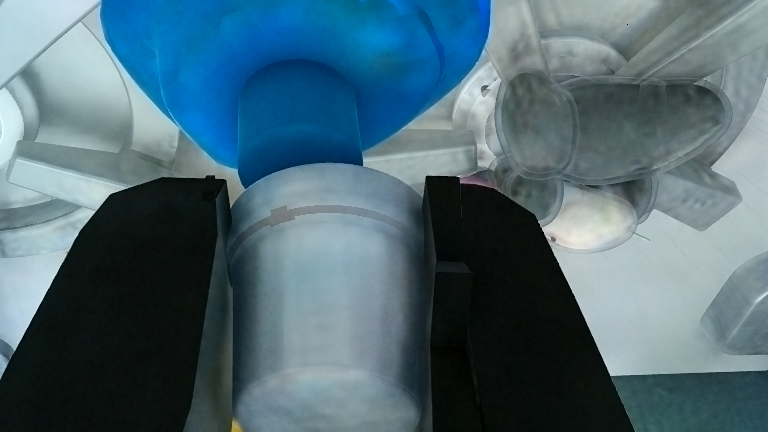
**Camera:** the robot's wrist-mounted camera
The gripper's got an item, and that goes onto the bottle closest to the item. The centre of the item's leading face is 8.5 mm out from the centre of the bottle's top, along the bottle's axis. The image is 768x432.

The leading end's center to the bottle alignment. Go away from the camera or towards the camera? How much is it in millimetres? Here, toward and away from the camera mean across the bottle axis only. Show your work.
Leading end at [332, 233], bottle at [300, 172]
Gap along the axis ≈ 8.5 mm
Pushed straight on, it lands at [328, 180]
Its miss has a component of 10.2 px away from the camera
Scale that way ≈ 5.55 px/mm
Offset = 10.2 / 5.55 = 1.8 mm
Answer: 1.8 mm towards
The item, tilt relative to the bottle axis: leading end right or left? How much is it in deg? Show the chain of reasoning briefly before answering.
Leading end at [332, 233]
20 mm back along its center line: [328, 384]
If it were straight, that would be at [343, 383]
The difference has a component of 14.9 px left
At about 9.76 px/mm, that's 14.9 / 9.76 = 1.5 mm
Its back end leans asin(1.5 / 20) = 4° that way, so its leading end points right
Answer: 4° right
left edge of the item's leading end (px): [226, 233]
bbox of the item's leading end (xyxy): [226, 159, 437, 294]
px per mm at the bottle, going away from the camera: 5.6
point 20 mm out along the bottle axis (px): [307, 307]
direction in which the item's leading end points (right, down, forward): [-0.02, -0.76, 0.65]
